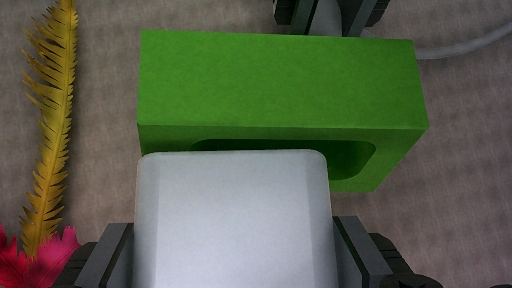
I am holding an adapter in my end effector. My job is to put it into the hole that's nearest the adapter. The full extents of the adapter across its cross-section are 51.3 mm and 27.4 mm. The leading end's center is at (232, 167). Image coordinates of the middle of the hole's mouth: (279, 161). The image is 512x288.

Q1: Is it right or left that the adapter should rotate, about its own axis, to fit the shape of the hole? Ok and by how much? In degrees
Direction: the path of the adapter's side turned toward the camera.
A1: Right, 5°
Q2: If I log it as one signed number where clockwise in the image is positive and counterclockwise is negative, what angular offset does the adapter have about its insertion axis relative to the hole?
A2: -5°
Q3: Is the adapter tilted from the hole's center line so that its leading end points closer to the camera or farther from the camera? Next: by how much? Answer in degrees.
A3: 0°
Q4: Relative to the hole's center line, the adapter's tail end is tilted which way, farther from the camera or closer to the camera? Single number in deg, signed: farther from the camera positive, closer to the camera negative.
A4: 0
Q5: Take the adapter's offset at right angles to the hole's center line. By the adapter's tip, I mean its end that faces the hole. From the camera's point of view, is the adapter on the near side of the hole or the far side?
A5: The near side.
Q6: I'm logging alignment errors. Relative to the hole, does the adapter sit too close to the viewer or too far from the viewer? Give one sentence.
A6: It sits too close to the viewer.
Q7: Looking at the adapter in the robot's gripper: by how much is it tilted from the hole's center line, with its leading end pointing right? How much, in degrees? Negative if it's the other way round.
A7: 0
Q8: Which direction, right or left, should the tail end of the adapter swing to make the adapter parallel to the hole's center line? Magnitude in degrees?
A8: 0°
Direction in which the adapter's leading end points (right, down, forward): [-0.04, -0.90, 0.43]
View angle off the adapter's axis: 67°
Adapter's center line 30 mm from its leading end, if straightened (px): (235, 273)
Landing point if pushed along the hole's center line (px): (232, 158)
